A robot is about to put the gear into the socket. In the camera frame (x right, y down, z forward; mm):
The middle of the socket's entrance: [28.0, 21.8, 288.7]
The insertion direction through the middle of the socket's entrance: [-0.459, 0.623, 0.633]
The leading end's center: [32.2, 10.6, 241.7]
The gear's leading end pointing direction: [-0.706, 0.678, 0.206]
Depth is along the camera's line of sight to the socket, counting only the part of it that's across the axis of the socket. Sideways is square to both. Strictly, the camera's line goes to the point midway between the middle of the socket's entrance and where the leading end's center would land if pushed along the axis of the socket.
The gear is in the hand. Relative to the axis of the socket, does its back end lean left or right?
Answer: Right

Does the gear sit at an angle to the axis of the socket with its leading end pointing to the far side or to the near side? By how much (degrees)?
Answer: 28° to the near side

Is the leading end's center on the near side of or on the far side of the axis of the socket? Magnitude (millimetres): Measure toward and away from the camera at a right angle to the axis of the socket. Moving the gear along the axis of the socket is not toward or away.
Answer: 29.3 mm to the near side
